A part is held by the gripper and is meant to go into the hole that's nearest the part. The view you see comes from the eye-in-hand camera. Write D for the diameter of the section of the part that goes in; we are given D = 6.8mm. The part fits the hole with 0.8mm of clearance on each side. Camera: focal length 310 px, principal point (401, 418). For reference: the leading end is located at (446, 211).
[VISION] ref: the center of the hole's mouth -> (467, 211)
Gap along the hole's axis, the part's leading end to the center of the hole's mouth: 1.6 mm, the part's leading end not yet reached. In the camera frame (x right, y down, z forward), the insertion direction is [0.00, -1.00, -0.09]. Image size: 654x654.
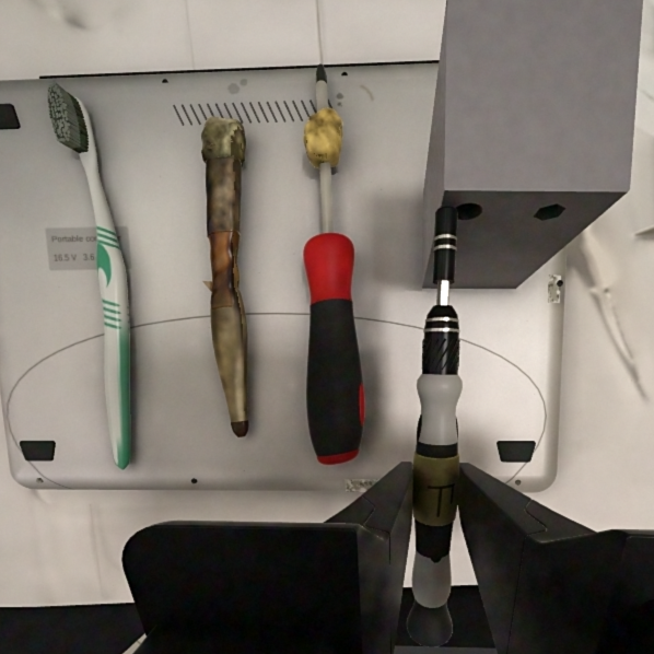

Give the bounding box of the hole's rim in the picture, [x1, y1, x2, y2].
[453, 203, 481, 219]
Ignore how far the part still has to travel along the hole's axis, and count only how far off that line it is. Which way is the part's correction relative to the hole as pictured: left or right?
Right
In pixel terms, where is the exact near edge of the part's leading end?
(446, 205)
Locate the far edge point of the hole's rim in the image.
(466, 219)
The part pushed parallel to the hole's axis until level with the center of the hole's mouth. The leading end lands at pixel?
(446, 205)
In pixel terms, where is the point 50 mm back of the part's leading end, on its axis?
(439, 383)
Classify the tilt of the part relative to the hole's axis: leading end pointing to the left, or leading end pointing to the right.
right
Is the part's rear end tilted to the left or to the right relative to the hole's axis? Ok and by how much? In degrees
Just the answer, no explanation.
left, 2°
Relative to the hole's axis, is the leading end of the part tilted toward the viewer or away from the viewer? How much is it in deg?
toward, 4°
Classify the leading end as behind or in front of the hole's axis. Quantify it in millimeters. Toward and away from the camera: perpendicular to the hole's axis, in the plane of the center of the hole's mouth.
in front, 4 mm
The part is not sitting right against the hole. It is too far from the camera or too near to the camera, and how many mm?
Too near to the camera, by 4 mm.
